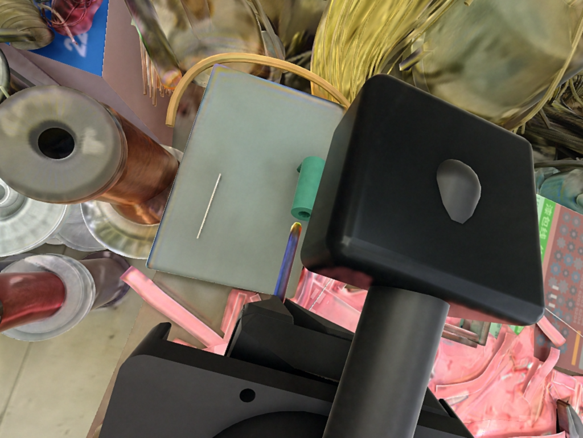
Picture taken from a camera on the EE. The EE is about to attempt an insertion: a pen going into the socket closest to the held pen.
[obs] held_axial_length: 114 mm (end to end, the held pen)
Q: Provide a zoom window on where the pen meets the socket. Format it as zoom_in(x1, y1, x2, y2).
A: zoom_in(240, 170, 340, 270)
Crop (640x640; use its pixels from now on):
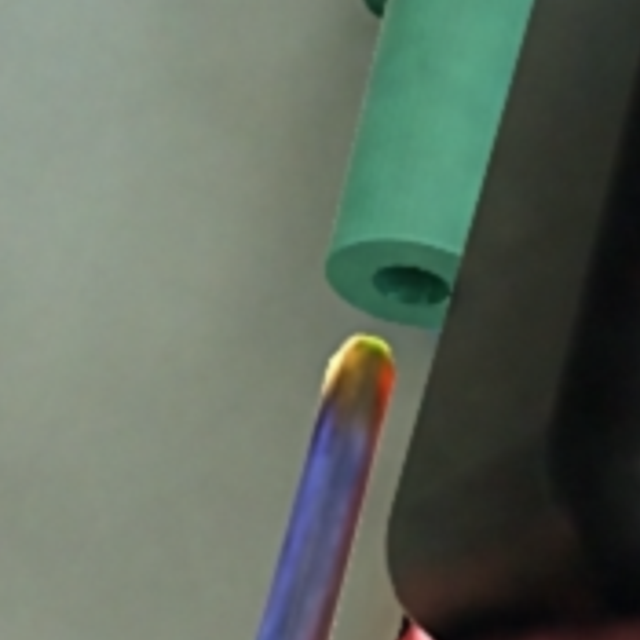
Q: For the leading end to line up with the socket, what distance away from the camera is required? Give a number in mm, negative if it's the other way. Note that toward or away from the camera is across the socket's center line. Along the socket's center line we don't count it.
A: -4
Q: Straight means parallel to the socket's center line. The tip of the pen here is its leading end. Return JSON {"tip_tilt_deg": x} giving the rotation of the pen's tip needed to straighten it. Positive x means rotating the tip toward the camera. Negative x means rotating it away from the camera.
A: {"tip_tilt_deg": -4.4}
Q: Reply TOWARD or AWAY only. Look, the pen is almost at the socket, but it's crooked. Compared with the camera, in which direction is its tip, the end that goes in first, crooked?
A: TOWARD
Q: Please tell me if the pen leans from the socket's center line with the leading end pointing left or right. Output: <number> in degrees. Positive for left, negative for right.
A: -2.2
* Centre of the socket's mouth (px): (410, 285)
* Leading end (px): (369, 344)
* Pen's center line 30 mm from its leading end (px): (310, 569)
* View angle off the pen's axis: 68.4°
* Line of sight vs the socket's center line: 61.5°
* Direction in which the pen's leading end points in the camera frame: [0.24, -0.89, 0.38]
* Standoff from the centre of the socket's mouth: 7 mm
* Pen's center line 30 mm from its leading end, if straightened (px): (321, 567)
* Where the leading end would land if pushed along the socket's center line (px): (380, 293)
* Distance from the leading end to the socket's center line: 5 mm
